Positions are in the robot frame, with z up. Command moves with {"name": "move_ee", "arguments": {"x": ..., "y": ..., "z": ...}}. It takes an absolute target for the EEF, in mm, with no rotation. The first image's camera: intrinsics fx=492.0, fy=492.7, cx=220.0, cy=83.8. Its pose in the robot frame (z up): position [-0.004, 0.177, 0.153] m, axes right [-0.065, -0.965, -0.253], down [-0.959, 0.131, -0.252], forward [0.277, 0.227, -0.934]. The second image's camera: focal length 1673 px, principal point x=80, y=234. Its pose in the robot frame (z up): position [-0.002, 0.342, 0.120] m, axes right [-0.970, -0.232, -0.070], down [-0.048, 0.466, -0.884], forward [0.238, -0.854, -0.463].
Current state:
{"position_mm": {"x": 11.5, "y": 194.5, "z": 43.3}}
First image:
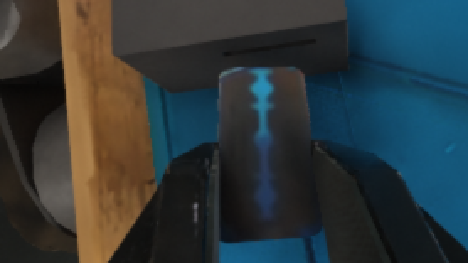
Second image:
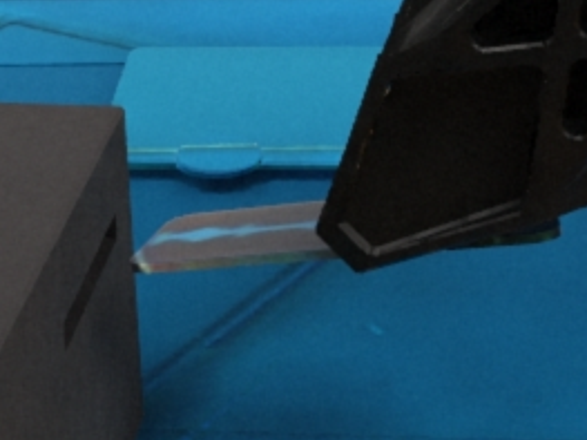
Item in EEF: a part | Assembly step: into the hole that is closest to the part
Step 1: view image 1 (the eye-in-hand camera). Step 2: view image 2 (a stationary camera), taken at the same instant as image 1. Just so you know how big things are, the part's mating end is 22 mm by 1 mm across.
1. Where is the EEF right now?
{"x": 11.5, "y": 194.5, "z": 43.3}
